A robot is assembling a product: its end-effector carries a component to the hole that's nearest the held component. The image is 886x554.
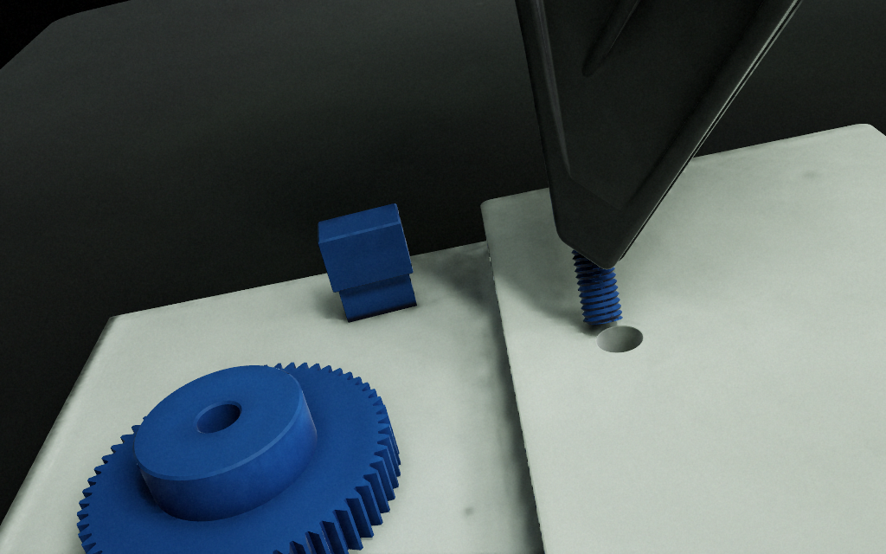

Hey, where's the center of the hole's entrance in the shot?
(619, 338)

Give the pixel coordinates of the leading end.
(603, 320)

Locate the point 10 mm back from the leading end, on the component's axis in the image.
(595, 271)

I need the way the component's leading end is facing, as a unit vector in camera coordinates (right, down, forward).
[0.18, 0.98, 0.09]

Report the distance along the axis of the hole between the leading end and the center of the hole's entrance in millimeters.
2.3 mm

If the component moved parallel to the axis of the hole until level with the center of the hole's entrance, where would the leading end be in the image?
(604, 329)

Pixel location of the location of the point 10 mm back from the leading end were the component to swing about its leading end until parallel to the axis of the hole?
(597, 278)

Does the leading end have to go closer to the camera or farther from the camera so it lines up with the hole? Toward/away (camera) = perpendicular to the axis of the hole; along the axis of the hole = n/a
Closer

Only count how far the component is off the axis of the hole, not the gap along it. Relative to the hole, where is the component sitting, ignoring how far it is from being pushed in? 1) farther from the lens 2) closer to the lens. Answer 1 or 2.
1

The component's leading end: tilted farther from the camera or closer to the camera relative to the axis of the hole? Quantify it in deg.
Closer, 24°

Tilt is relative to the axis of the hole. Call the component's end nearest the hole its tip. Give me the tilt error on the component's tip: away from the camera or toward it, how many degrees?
Toward the camera, 24°

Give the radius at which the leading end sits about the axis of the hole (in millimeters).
4.6 mm
